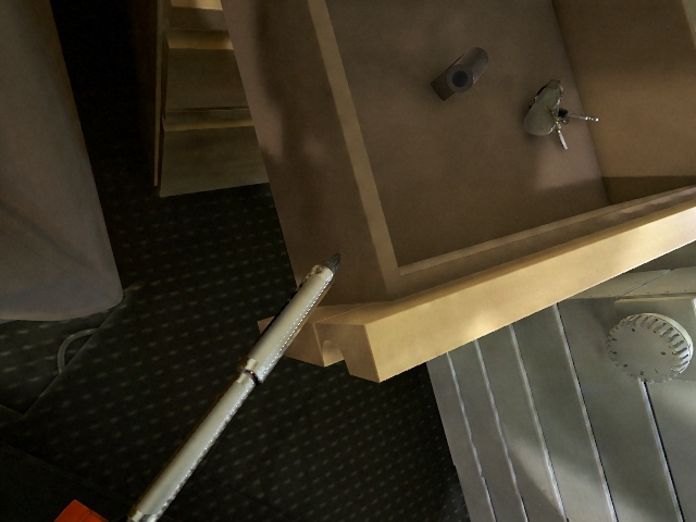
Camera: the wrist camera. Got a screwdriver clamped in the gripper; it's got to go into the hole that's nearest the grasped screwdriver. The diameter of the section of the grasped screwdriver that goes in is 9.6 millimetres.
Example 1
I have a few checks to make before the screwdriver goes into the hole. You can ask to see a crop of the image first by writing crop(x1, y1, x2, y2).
crop(290, 10, 610, 330)
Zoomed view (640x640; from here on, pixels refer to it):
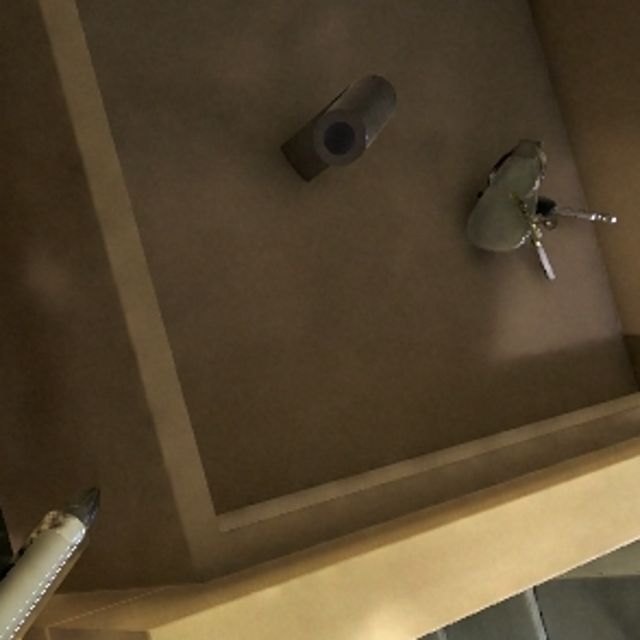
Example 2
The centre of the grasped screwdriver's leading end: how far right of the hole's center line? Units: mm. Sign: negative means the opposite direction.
+4.9
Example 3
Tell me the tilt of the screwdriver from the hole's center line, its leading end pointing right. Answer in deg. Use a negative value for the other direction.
-3
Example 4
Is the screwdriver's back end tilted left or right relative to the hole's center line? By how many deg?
Right, 3°
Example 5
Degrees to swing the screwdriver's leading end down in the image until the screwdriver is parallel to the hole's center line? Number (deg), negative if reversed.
-3
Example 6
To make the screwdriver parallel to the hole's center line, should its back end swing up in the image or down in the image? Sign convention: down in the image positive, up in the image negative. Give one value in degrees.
+3
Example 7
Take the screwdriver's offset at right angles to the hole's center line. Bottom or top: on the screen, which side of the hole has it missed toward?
bottom
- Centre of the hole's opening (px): (339, 138)
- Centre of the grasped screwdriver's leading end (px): (98, 488)
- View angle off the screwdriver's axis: 49°
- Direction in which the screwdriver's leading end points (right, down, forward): [0.44, -0.62, 0.65]
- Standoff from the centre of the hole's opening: 160.5 mm
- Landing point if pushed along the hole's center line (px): (348, 171)
